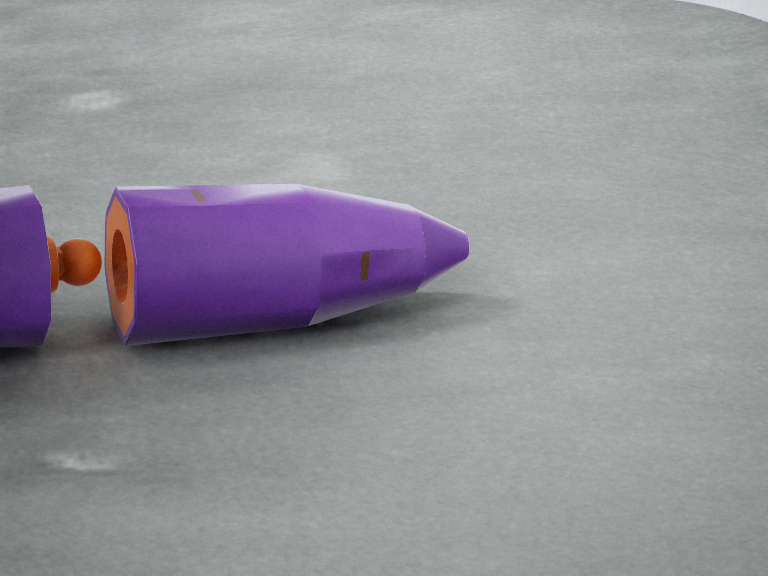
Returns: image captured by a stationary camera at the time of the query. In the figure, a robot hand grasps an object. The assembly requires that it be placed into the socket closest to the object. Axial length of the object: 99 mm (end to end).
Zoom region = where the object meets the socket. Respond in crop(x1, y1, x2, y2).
crop(0, 200, 160, 360)
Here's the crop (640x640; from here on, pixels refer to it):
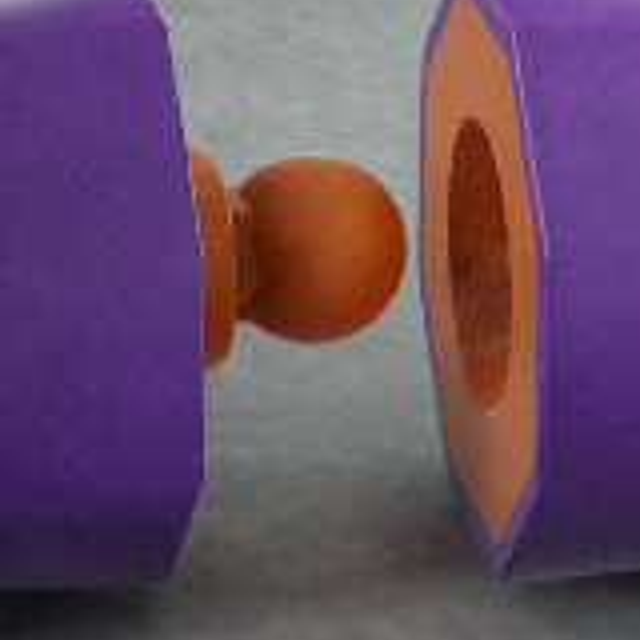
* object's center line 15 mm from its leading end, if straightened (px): (147, 260)
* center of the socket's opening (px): (481, 264)
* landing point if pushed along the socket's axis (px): (480, 236)
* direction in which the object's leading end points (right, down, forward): [0.96, -0.08, 0.28]
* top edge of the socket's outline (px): (470, 119)
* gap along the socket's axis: 0.0044 m
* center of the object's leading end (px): (405, 241)
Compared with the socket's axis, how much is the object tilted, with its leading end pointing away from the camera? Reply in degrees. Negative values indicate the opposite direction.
-0.2
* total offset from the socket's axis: 0.0016 m
